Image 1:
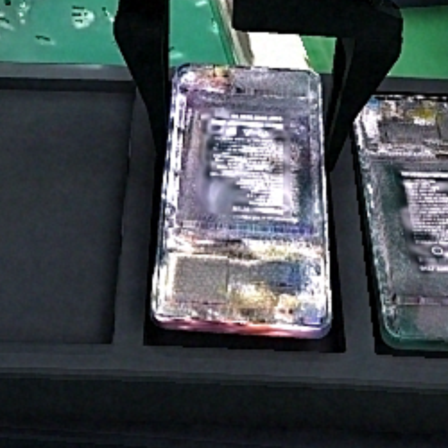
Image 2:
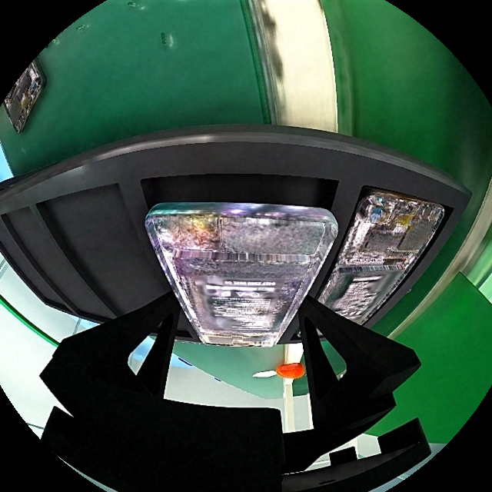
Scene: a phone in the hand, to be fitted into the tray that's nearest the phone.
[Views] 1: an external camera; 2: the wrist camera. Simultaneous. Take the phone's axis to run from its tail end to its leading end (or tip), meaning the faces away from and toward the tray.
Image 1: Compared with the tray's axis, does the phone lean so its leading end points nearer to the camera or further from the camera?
Further

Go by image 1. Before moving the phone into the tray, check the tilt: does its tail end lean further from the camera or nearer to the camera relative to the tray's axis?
Nearer

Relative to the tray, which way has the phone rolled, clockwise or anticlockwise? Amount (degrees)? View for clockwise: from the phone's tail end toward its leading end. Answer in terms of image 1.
1° clockwise

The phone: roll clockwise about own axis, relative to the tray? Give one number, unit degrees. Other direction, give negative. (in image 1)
1

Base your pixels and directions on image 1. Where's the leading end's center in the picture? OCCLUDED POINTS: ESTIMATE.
(243, 190)

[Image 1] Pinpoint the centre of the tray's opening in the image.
(242, 201)

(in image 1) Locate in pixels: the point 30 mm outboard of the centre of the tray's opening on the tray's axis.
(247, 152)

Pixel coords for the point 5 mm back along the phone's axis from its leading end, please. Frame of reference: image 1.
(244, 183)

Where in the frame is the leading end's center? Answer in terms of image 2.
(239, 306)

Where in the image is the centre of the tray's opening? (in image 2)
(239, 298)

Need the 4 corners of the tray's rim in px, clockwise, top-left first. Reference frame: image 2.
(140, 178), (337, 178), (279, 340), (202, 338)

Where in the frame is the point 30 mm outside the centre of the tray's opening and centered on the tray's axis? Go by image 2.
(238, 338)

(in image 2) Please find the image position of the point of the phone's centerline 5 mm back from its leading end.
(239, 313)

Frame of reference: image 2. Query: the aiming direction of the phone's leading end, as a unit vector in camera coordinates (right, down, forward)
[0.01, -0.72, 0.69]

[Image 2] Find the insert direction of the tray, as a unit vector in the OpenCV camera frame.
[0.01, -0.68, 0.74]

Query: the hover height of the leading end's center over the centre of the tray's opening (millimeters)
7

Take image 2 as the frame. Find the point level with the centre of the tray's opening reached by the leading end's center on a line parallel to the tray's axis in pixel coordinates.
(239, 298)

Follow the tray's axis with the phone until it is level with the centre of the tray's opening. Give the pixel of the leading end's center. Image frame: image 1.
(242, 201)

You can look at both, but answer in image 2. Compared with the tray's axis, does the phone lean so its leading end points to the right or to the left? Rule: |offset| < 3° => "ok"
ok

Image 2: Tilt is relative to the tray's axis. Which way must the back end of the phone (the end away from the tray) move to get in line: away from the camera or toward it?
Toward it
